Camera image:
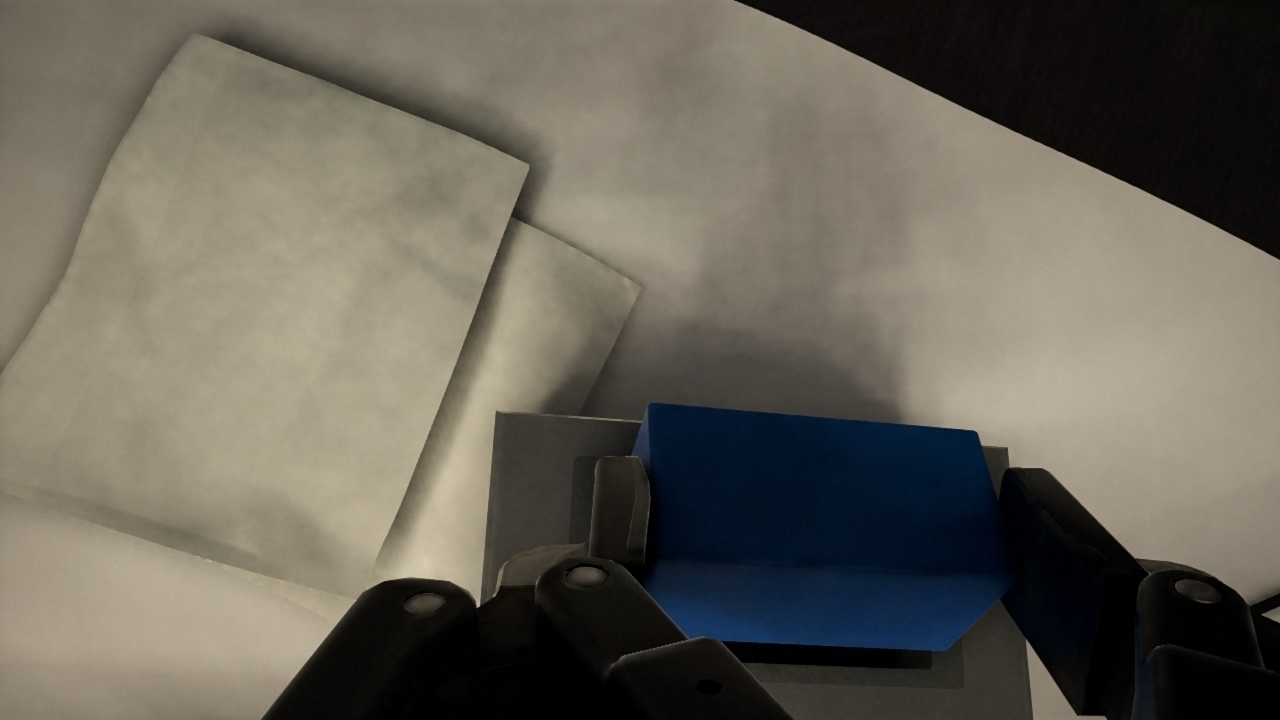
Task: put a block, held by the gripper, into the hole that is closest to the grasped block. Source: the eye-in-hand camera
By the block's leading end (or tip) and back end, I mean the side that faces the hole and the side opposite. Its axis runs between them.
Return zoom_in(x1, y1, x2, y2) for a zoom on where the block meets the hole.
zoom_in(450, 100, 1070, 720)
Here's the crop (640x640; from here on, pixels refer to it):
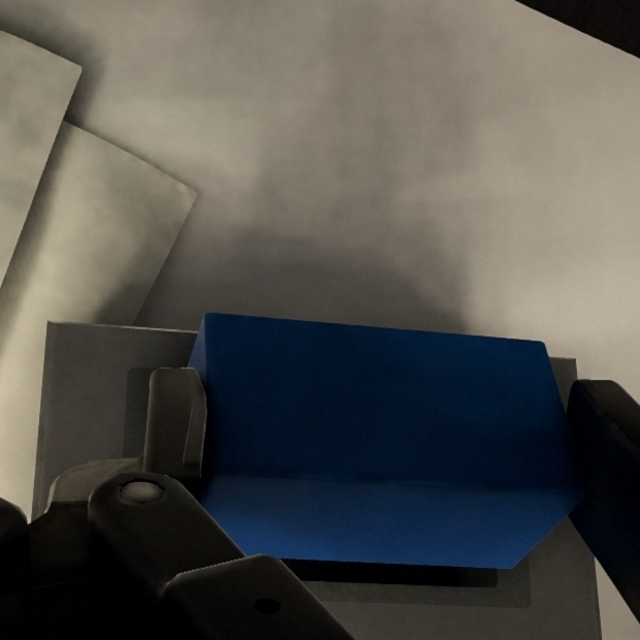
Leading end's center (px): [339, 485]
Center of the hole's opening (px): [328, 486]
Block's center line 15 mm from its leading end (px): [366, 443]
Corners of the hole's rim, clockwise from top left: [160, 386], [487, 407], [498, 588], [152, 575]
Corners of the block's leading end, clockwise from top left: [173, 403], [478, 425], [513, 571], [176, 555]
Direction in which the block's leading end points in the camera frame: [-0.19, 0.62, 0.76]
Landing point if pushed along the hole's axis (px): [329, 489]
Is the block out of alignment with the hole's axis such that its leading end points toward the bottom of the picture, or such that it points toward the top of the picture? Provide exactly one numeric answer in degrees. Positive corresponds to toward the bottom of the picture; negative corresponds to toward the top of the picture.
17.7
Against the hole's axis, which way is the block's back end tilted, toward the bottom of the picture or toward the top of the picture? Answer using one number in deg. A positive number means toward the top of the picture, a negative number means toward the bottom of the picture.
17.7
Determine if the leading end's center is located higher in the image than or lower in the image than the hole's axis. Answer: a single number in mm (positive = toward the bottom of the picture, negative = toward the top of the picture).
0.5
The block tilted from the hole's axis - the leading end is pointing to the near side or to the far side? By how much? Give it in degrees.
Near side, 10.3°
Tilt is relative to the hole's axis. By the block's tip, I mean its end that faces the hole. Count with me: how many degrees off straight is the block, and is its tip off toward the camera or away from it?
10.3 degrees, toward the camera.
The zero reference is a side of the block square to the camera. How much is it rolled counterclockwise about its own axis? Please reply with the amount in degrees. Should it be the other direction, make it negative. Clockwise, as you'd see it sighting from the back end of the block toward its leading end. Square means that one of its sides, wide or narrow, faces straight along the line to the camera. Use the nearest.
35.3
